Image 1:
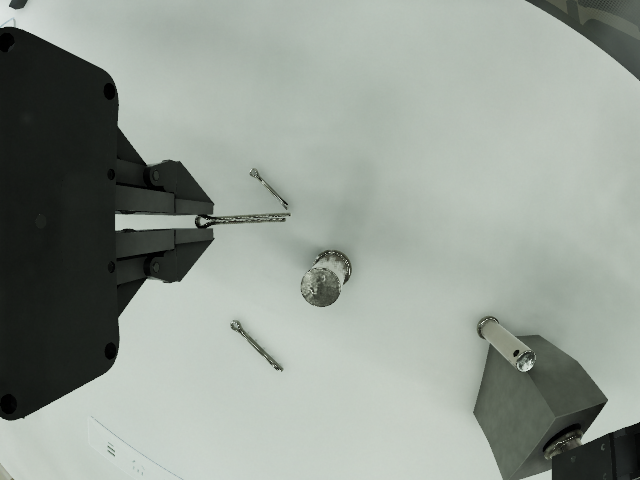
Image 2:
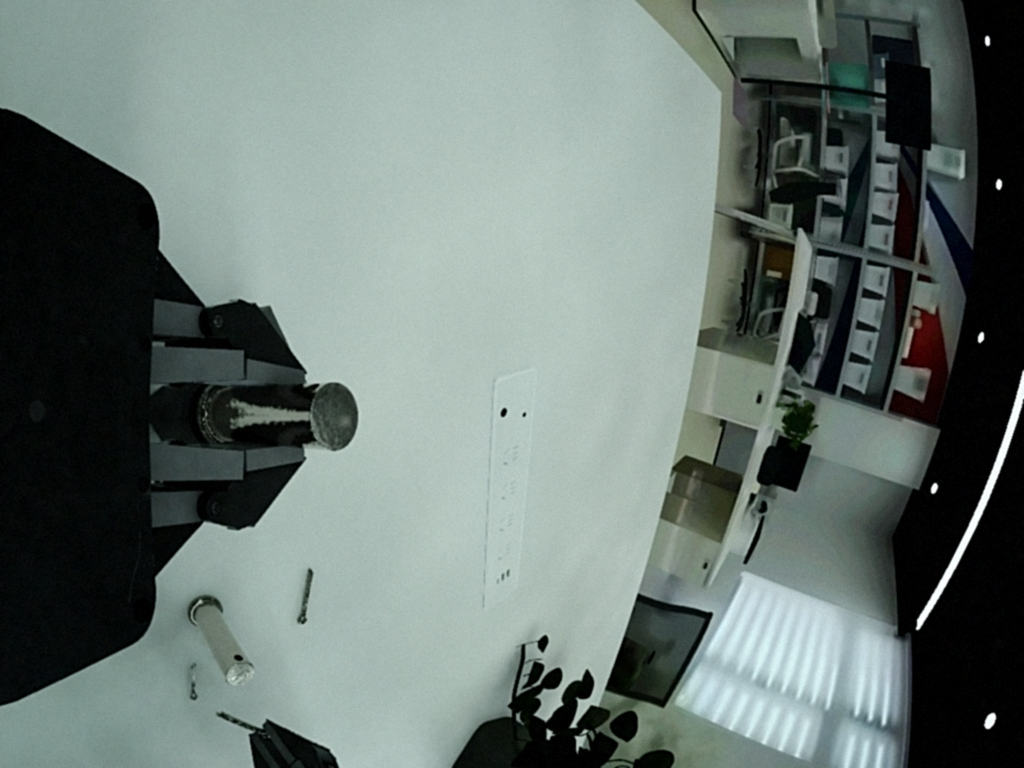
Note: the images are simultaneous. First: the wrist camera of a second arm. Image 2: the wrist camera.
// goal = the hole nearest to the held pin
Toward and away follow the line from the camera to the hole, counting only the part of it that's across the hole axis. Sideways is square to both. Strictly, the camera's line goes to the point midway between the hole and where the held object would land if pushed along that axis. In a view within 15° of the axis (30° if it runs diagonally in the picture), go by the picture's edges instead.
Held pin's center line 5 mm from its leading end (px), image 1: (565, 448)
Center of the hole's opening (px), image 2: (219, 414)
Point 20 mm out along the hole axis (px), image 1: (576, 464)
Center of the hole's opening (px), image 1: (562, 438)
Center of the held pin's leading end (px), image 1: (562, 441)
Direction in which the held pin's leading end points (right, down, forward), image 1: [0.03, -0.41, 0.91]
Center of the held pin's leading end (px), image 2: (223, 413)
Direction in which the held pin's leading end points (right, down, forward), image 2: [-0.91, 0.03, 0.41]
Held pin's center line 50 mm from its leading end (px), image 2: (303, 415)

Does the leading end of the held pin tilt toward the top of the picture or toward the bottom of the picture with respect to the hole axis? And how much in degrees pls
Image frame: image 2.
Down, 4 degrees

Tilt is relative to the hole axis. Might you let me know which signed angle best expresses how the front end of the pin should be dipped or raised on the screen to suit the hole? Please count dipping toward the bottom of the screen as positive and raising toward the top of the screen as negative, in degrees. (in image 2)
-4°

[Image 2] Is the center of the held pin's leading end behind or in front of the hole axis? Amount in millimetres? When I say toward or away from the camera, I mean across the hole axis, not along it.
Behind, 1.0 mm

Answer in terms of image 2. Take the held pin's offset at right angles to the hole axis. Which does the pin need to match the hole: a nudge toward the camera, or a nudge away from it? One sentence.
It needs a nudge toward the camera.
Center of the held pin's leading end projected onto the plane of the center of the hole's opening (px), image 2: (221, 413)
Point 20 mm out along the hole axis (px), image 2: (243, 418)

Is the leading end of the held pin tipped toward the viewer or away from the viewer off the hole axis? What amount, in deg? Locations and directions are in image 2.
Toward, 2 degrees
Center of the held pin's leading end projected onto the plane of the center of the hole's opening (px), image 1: (561, 440)
